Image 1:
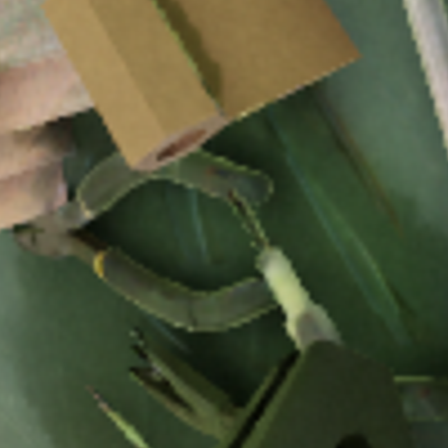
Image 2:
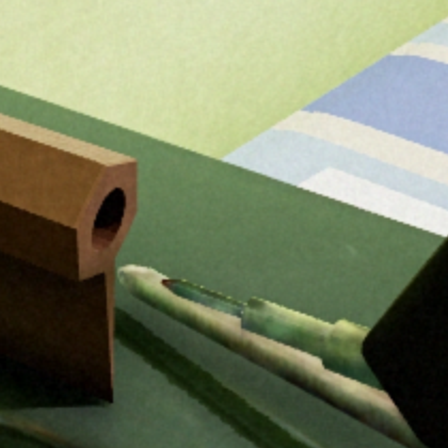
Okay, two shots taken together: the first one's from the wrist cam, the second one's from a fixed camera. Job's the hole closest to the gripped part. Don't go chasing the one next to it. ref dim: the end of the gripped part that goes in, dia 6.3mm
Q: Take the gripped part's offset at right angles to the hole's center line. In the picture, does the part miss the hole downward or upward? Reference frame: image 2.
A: It misses downward in the picture.

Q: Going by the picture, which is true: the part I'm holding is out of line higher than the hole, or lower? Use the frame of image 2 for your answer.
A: lower

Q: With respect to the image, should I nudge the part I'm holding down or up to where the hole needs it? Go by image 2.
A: up

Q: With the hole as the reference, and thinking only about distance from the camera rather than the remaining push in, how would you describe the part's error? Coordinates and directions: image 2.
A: Further from the camera than the target

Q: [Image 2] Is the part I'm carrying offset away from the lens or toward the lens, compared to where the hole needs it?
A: It's offset away from the lens.
